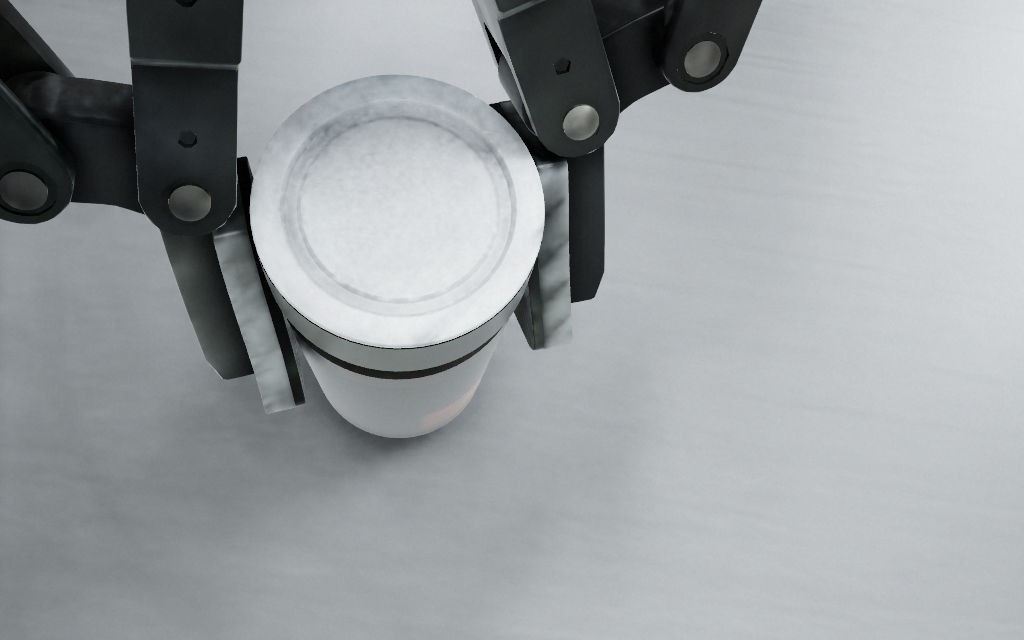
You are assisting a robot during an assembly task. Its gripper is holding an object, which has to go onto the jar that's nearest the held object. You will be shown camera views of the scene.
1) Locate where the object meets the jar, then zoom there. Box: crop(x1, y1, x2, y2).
crop(150, 60, 670, 580)
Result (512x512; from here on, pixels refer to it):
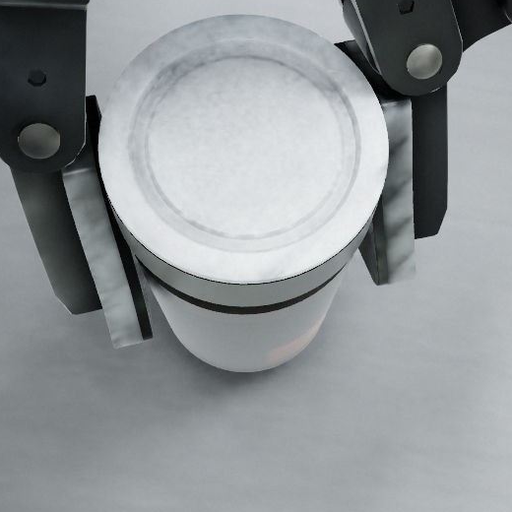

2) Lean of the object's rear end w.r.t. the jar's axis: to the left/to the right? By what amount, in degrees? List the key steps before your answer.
Bottom at (245, 176)
10 mm back along its center line: (245, 150)
If it were straight, that would be at (245, 156)
The difference has a component of 0.6 px to the right
At about 7.1 px/mm, that's 0.6 / 7.1 = 0.1 mm
Its rear end leans asin(0.1 / 10) = 1° that way, so its bottom points to the left
Final answer: right, 1°

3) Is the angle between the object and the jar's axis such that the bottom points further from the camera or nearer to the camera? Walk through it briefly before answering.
If it were straight, the object would be seen about 17° from end-on
It's seen about 22° from end-on
Its rear end leans 22 - 17 = 5° further from the camera, so its bottom points nearer to the camera
Final answer: nearer
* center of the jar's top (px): (244, 189)
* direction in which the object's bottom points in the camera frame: [-0.11, 0.29, 0.95]
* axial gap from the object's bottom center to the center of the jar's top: 8.2 mm
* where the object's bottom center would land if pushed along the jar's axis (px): (245, 191)
